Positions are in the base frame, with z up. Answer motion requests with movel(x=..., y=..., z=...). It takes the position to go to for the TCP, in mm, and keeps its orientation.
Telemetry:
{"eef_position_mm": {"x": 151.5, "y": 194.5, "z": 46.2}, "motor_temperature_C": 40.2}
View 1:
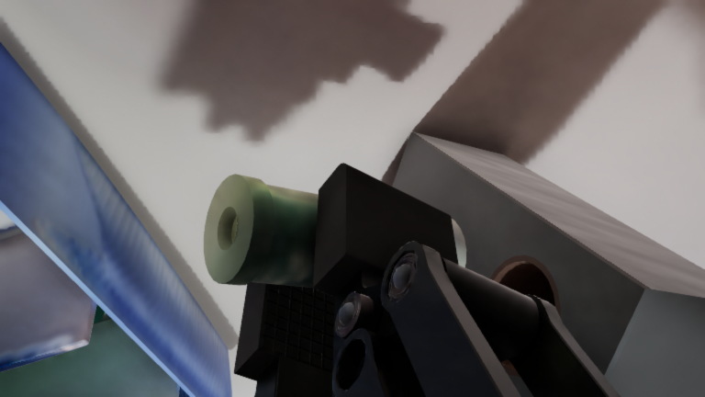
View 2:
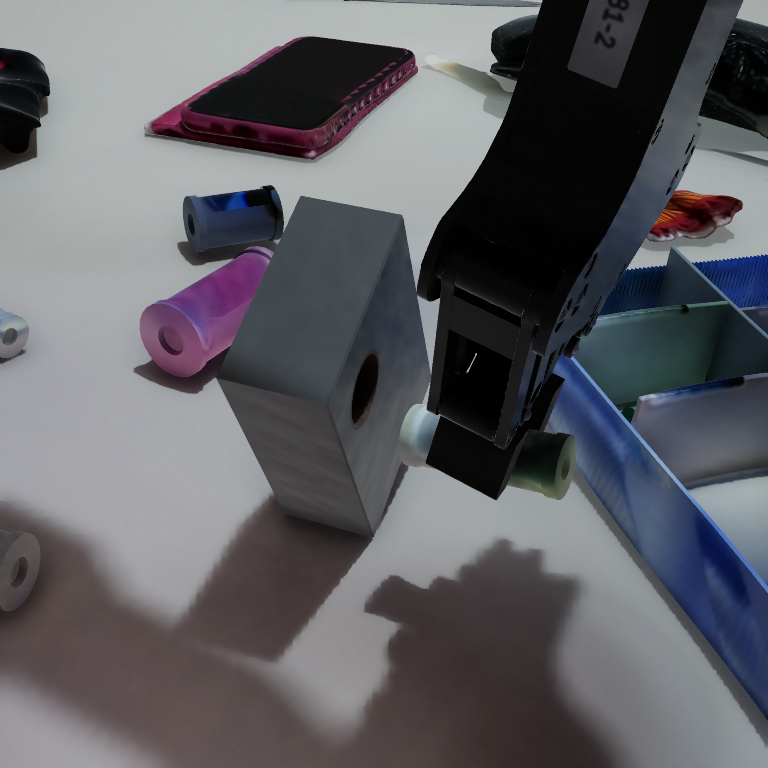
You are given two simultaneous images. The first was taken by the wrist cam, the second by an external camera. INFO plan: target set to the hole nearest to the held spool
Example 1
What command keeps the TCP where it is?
movel(x=151.5, y=194.5, z=46.2)
